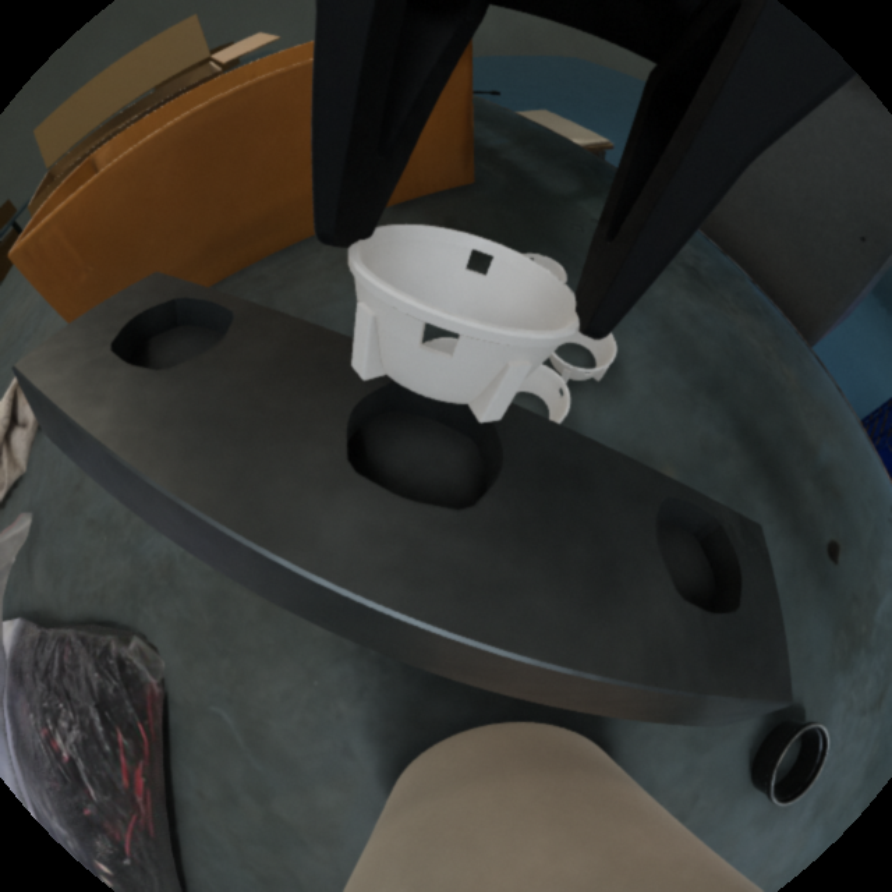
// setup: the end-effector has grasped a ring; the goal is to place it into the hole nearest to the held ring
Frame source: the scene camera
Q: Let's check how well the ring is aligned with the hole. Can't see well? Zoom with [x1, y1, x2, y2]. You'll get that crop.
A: [200, 140, 640, 580]
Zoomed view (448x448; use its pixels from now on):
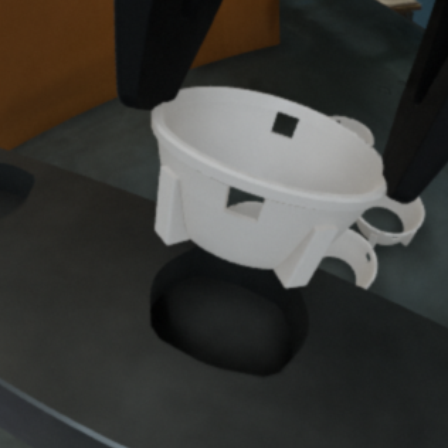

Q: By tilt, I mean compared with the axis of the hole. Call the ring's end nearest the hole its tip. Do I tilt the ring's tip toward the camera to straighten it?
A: Yes.

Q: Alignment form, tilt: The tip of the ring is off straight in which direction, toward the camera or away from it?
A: The tip is off straight by 2° away from the camera.

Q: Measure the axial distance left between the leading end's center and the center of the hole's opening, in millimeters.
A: 22

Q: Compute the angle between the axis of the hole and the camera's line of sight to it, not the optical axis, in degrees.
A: 46

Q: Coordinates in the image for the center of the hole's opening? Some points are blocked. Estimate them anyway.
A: [232, 302]

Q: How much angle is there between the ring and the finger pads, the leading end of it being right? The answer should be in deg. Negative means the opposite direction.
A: 0

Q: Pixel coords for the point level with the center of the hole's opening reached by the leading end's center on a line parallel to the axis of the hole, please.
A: [221, 298]

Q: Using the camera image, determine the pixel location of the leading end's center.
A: [248, 216]

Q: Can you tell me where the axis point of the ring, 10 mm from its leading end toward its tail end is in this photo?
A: [264, 168]

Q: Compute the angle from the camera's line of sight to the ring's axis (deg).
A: 57
